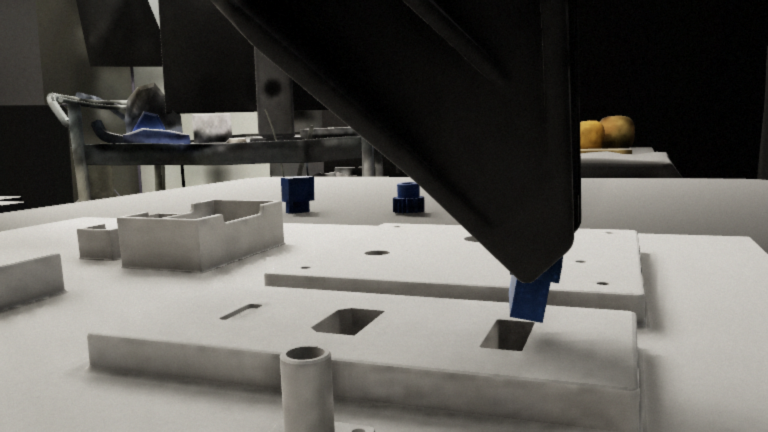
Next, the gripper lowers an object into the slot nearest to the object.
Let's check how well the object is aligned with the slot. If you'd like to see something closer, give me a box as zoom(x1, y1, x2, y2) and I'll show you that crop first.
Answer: zoom(430, 250, 590, 410)
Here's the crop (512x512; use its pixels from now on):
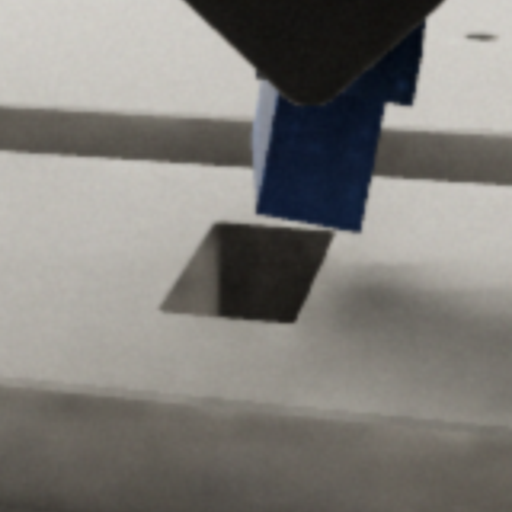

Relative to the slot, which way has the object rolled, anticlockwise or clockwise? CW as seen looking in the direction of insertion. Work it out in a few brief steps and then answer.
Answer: Across its lower end, its midline runs from [253, 172] to [352, 189]
Matched to the slot, that would run from [254, 170] to [352, 192]
So it's rolled about 10° anticlockwise
Final answer: anticlockwise

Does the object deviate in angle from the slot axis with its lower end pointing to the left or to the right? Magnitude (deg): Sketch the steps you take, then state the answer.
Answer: Lower end at [302, 181]
10 mm back along its center line: [328, 31]
If it were straight, that would be at [303, 28]
The difference has a component of 25.3 px to the right
At about 16.1 px/mm, that's 25.3 / 16.1 = 1.6 mm
Its top leans asin(1.6 / 10) = 9° that way, so its lower end points to the left
Final answer: 9 degrees left

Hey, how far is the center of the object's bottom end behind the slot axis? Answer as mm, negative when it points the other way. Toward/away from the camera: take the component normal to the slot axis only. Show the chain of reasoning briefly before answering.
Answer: Lower end at [302, 181], slot at [252, 267]
Gap along the axis ≈ 6.7 mm
Pushed straight in, it lands at [302, 281]
Its miss has a component of 12.2 px toward the viewer
Scale that way ≈ 4.7 px/mm
Offset = 12.2 / 4.7 = 2.6 mm
Final answer: -2.6

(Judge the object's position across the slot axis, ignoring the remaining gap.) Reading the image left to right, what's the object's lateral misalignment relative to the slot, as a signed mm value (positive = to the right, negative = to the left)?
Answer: +3.2 mm

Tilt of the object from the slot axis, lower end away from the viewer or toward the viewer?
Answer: away

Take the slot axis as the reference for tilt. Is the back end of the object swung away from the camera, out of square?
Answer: No

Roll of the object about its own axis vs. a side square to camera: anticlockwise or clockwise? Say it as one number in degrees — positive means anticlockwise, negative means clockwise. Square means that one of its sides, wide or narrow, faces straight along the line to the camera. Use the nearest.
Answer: 5

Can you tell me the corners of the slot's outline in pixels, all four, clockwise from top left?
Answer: [215, 220], [336, 229], [294, 322], [157, 310]

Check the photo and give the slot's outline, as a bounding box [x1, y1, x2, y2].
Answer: [157, 220, 336, 322]

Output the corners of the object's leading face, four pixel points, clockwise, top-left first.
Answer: [251, 134], [344, 150], [361, 234], [255, 216]

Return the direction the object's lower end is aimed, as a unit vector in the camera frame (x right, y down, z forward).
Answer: [-0.12, 0.97, 0.19]

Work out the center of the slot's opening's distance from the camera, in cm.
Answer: 14.5 cm

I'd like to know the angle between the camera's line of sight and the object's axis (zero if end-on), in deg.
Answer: 73
